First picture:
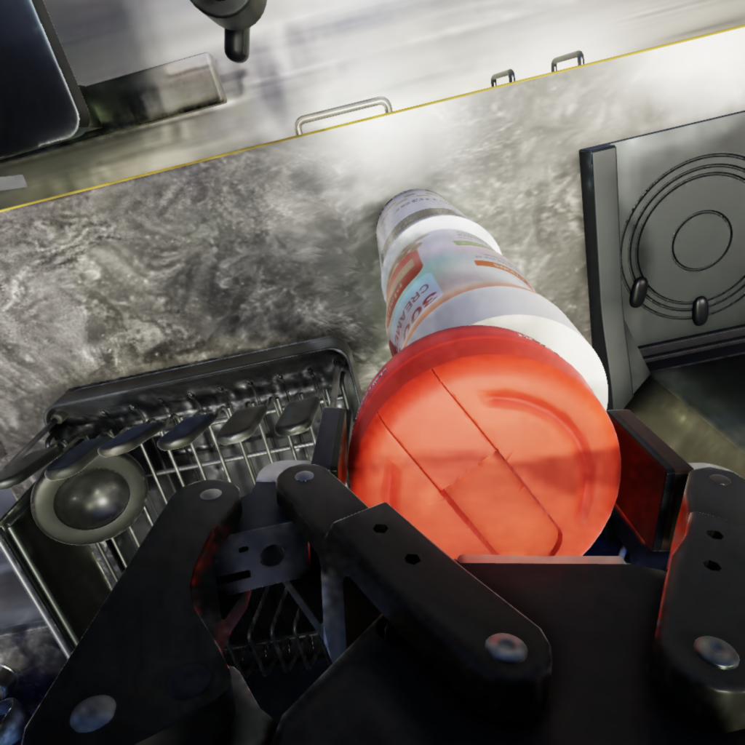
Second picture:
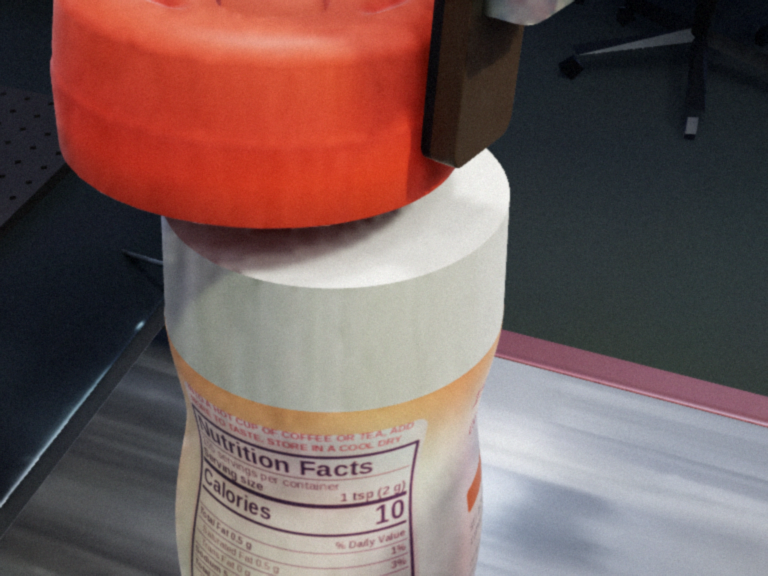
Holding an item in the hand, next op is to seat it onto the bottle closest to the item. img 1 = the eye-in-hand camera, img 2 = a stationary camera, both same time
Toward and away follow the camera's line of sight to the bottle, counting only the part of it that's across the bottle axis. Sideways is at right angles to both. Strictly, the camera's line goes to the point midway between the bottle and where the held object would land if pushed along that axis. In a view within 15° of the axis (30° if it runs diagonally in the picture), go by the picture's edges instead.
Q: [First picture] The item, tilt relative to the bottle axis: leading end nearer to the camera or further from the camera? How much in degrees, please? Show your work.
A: If it were straight, the item would be seen about 33° from end-on
It's seen about 27° from end-on
Its rear end leans 33 - 27 = 6° nearer to the camera, so its leading end points further from the camera
Answer: further, 6 deg
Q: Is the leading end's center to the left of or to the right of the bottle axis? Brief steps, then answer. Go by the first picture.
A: Leading end at [468, 441], bottle at [505, 414]
Gap along the axis ≈ 8.1 mm
Pushed straight on, it lands at [463, 428]
Its miss has a component of 44.1 px to the left
Scale that way ≈ 3.09 px/mm
Offset = 44.1 / 3.09 = 14.3 mm
Answer: left
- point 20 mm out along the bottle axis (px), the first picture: [522, 446]
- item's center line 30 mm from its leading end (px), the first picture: [487, 490]
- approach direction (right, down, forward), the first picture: [-0.01, -0.40, 0.92]
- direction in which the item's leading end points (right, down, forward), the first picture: [0.00, -0.31, 0.95]
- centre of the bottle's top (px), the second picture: [336, 183]
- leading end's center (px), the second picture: [264, 136]
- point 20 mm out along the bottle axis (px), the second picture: [339, 91]
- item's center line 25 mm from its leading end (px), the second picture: [268, 10]
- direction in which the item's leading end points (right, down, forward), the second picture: [-0.08, 0.84, 0.54]
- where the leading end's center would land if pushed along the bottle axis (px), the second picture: [265, 173]
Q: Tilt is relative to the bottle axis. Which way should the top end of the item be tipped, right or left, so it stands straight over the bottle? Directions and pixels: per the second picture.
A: It should be tipped left.
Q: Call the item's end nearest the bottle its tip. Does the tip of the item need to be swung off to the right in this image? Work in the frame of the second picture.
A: Yes.
